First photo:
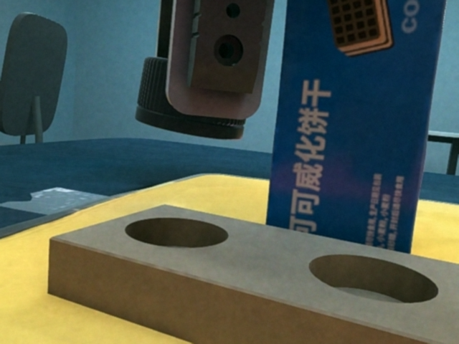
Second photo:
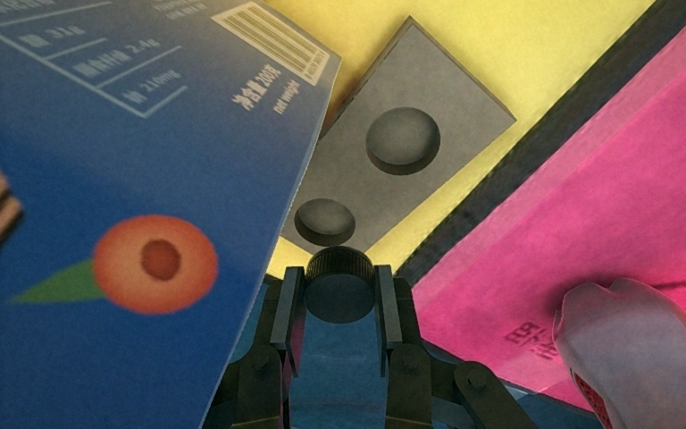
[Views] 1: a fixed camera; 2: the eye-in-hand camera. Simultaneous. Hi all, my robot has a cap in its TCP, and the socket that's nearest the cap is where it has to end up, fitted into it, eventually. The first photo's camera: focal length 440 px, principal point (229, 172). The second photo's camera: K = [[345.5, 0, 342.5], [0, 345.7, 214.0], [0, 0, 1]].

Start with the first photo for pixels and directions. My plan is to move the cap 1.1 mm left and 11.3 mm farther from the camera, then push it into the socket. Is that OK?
No. Tilt the cap's back end 6 deg left and 3 deg farther from the camera, pivoting on its leading end. Then make that move, and push it straight in.
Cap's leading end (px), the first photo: (189, 128)
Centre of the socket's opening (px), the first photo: (177, 231)
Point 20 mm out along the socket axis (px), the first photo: (182, 168)
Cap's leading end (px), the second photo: (340, 272)
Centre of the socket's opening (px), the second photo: (324, 223)
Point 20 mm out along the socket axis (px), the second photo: (319, 250)
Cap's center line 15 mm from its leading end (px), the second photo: (339, 296)
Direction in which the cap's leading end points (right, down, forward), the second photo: [0.02, -0.53, 0.85]
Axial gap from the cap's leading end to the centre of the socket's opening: 33.1 mm
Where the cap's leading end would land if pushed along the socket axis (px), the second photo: (346, 225)
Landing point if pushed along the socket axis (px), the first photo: (180, 242)
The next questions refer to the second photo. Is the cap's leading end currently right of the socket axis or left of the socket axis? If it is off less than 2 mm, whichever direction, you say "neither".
Right
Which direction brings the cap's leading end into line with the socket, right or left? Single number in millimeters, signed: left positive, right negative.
11.2
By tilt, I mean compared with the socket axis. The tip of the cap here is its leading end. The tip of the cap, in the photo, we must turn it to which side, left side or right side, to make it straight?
right
